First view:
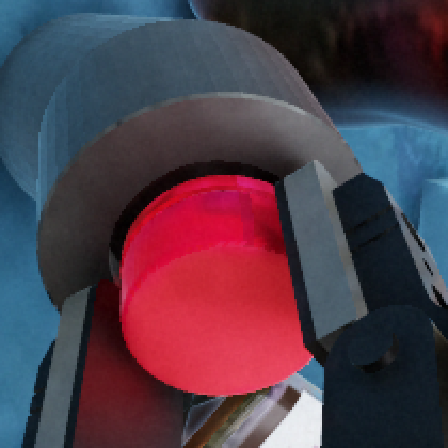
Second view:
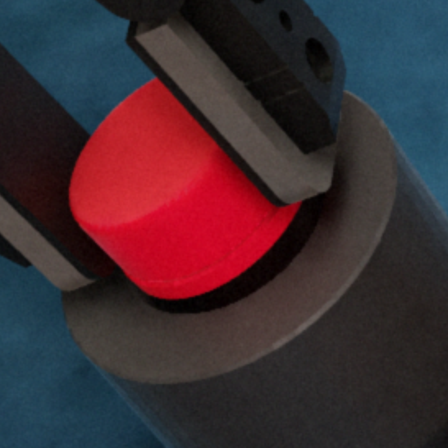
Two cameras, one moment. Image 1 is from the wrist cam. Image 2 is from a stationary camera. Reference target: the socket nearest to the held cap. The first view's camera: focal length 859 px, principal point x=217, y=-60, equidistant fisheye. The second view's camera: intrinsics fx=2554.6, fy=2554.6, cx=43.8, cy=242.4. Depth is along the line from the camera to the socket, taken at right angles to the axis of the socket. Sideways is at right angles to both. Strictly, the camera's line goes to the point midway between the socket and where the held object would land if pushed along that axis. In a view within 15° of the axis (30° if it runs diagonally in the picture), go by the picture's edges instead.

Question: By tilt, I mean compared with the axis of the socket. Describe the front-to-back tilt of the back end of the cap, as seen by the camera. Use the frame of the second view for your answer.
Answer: Leaning away from the camera
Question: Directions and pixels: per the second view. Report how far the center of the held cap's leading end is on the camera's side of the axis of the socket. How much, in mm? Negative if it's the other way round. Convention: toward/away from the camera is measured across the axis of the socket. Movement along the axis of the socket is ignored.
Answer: +1.4
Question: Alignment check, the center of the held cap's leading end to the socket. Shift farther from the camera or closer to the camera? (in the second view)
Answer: Farther
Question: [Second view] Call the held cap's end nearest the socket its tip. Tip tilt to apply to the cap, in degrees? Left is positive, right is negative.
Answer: +4°
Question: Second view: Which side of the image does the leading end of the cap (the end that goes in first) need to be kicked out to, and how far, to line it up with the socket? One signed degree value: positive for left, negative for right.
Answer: 4°
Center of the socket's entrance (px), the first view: x=210, y=248
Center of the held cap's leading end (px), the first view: x=223, y=258
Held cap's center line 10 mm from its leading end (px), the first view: x=227, y=299
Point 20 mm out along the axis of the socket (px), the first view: x=235, y=327
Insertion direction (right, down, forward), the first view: [-0.18, -0.24, 0.95]
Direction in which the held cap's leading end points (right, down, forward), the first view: [-0.05, -0.27, 0.96]
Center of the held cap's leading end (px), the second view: x=219, y=212
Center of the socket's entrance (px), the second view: x=222, y=224
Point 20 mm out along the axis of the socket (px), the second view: x=154, y=138
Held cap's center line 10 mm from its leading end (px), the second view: x=178, y=169
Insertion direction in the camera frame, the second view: [0.51, 0.60, 0.62]
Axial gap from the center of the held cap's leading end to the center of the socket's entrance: 3.2 mm
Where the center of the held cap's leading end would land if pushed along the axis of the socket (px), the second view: x=229, y=226
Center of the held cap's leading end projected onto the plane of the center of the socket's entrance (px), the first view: x=219, y=247
